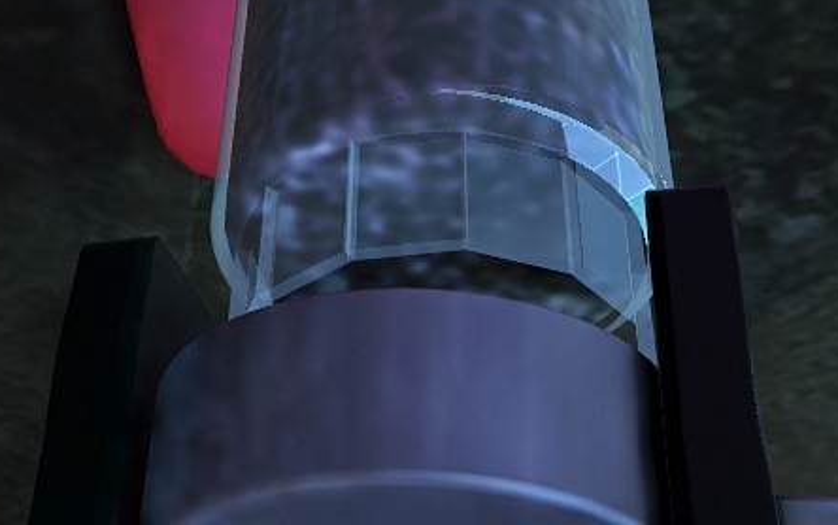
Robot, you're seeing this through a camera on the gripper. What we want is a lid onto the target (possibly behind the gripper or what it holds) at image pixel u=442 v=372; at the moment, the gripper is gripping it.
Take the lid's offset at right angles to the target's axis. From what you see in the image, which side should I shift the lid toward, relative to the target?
The right

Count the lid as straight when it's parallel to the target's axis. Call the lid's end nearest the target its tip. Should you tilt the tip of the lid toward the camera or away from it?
away

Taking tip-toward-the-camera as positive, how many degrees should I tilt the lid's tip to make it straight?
-5 degrees

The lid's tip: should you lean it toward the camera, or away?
away
